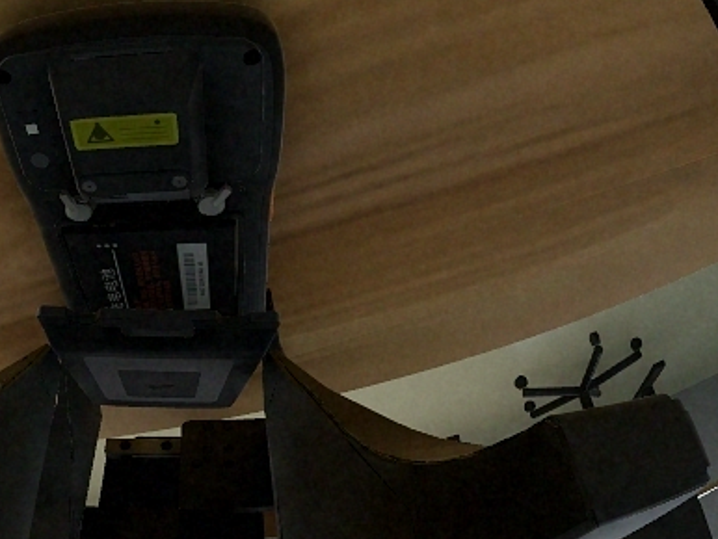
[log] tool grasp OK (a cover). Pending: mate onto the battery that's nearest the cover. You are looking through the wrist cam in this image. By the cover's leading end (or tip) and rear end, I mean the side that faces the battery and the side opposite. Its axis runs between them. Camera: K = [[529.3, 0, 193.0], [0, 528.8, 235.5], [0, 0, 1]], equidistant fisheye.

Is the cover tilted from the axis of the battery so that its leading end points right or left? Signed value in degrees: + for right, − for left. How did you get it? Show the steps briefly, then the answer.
Leading end at (160,358)
10 mm back along its center line: (160,389)
If it were straight, that would be at (159,387)
The difference has a component of 0.5 px right
At about 3.26 px/mm, that's 0.5 / 3.26 = 0.2 mm
Its rear end leans asin(0.2 / 10) = 1° that way, so its leading end points left
Answer: -1
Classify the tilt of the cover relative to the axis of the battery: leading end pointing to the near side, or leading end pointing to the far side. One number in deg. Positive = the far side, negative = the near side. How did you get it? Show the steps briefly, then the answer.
If it were straight, the cover would be seen about 61° from end-on
It's seen about 75° from end-on
Its rear end leans 75 - 61 = 14° to the far side, so its leading end points to the near side
Answer: -14
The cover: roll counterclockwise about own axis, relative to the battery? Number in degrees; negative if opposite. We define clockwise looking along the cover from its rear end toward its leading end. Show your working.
Across its leading end, its midline runs from (66,355) to (255,360)
Matched to the battery, that would run from (69,357) to (256,357)
So it's rolled about 6° clockwise
Answer: -6
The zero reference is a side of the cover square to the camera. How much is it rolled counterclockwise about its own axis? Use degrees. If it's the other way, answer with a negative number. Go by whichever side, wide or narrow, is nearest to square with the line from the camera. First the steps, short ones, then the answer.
Across its leading end, its midline runs from (66,355) to (255,360)
Square to the camera, that would run from (66,354) to (255,360)
So it's rolled about 1° counterclockwise
Answer: 1
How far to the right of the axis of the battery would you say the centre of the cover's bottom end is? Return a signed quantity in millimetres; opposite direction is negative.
0.7
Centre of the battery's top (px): (160,307)
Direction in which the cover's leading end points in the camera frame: [0.01, -0.88, 0.48]
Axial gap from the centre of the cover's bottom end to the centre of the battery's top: 18.4 mm
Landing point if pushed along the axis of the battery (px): (162,311)
